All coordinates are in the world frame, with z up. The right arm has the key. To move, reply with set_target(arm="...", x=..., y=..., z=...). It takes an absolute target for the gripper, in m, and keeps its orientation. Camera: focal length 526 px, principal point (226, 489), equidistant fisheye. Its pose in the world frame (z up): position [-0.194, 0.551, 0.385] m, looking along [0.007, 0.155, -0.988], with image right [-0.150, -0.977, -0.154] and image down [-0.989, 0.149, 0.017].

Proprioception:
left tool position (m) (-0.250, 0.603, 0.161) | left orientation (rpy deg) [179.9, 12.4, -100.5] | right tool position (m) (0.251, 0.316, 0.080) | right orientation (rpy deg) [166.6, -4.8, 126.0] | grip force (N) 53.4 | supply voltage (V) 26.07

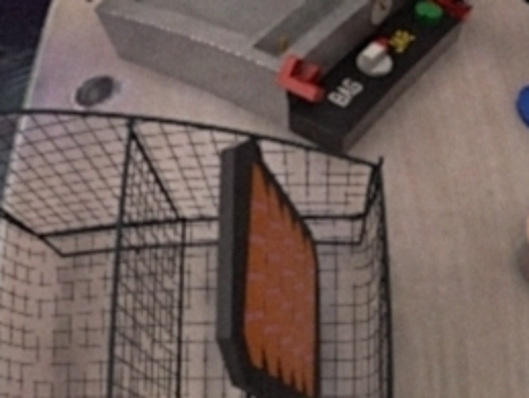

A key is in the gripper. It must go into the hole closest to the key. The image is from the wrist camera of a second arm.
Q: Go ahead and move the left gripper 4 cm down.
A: set_target(arm="left", x=-0.250, y=0.603, z=0.121)
